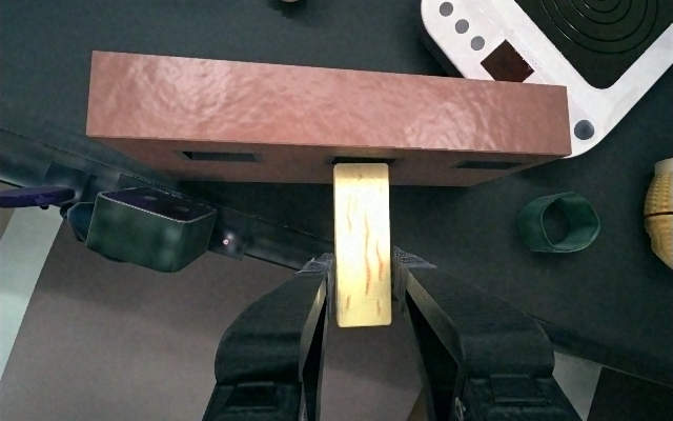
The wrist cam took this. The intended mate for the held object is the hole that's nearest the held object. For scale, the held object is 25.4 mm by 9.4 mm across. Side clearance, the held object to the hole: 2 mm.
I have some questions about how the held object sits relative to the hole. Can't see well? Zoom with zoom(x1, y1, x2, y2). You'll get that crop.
zoom(240, 131, 530, 421)
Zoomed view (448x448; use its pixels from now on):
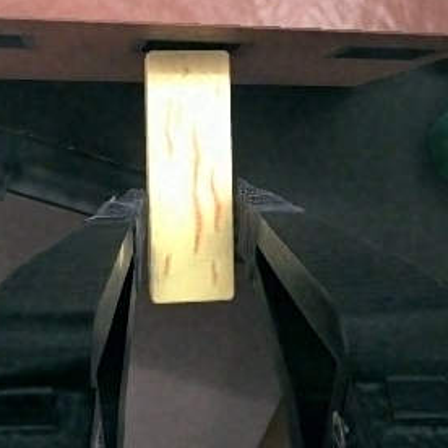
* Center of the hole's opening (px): [190, 47]
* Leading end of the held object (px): [185, 52]
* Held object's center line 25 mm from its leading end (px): [187, 133]
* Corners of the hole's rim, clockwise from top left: [146, 40], [243, 43], [229, 54], [141, 51]
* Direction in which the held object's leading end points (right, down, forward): [-0.02, -1.00, 0.01]
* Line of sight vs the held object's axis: 81 deg
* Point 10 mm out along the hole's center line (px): [191, 79]
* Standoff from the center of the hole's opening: 1.3 mm
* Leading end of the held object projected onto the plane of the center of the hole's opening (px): [185, 48]
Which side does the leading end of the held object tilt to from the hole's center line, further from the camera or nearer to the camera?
Nearer
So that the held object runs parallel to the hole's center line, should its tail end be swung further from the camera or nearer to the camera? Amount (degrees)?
5 deg nearer
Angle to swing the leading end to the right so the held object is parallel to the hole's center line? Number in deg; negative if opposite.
0
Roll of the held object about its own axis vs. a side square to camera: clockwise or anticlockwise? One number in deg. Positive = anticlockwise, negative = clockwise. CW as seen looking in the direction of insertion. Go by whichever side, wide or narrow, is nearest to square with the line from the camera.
-9
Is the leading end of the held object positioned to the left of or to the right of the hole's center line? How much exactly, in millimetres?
1.5 mm left
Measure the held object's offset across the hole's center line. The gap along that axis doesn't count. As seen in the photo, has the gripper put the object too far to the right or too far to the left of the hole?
It has put it too far to the left.
